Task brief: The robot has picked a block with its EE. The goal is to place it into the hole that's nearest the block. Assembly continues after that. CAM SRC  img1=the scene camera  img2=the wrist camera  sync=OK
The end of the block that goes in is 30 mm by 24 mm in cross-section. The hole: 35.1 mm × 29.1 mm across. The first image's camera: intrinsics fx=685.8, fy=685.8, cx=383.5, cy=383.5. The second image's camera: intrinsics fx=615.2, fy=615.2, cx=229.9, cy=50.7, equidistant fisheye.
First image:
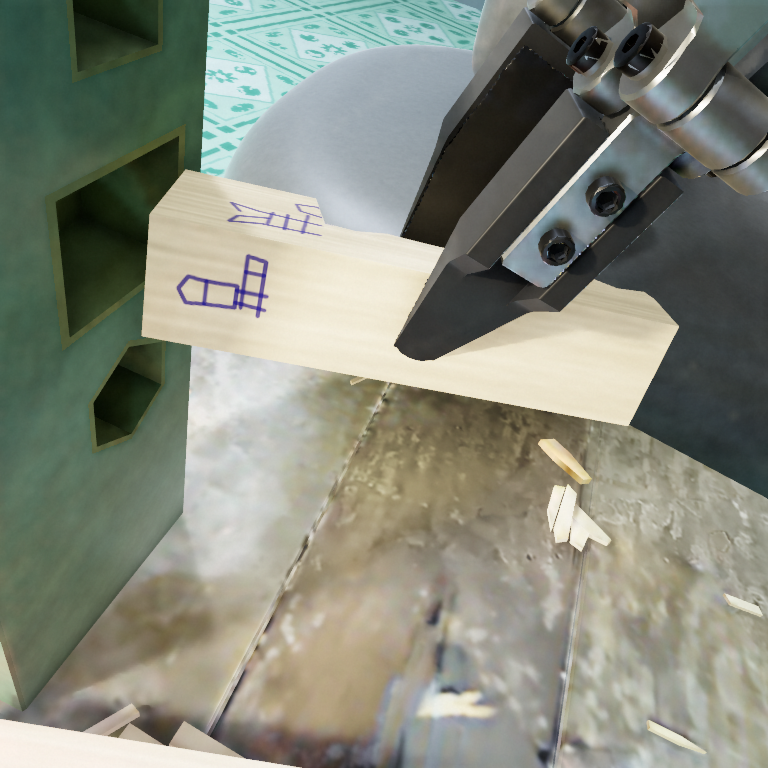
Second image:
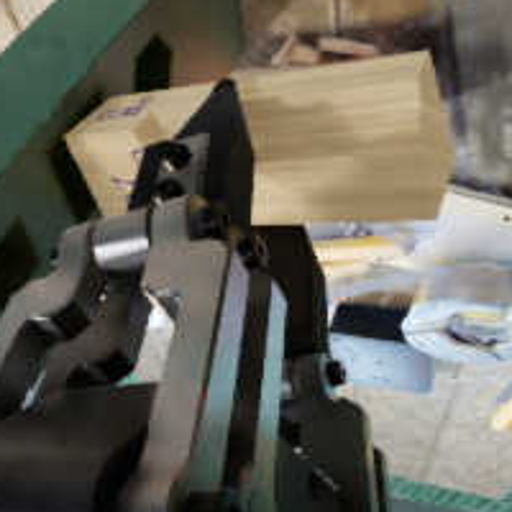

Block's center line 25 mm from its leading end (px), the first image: [289, 274]
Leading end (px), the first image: [164, 248]
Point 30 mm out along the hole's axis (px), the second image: [172, 183]
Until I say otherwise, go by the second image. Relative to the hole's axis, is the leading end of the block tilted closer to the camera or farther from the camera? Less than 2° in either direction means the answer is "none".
Farther
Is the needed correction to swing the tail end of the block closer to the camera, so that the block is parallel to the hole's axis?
No
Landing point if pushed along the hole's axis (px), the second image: [89, 152]
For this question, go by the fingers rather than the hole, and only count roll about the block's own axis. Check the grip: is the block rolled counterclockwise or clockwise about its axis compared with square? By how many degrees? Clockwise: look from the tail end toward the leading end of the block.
11° clockwise
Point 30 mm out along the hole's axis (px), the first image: [261, 292]
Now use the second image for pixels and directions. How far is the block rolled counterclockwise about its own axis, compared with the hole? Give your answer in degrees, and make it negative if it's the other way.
-12
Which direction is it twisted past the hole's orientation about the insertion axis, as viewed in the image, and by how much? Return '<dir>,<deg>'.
clockwise,12
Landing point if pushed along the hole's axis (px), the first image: [132, 234]
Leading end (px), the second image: [108, 158]
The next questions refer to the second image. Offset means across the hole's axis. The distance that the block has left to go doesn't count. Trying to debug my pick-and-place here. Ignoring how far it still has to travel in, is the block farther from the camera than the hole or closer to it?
Closer
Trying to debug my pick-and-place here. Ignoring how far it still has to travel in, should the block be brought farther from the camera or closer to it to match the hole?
Farther
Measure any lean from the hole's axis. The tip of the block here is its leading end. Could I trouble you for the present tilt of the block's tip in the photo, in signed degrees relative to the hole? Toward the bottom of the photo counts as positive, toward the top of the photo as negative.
+13°
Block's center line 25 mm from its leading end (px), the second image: [170, 154]
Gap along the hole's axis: 7.3 mm
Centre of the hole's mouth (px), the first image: [125, 234]
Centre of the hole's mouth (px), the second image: [89, 160]
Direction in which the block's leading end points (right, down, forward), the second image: [-0.83, 0.15, 0.54]
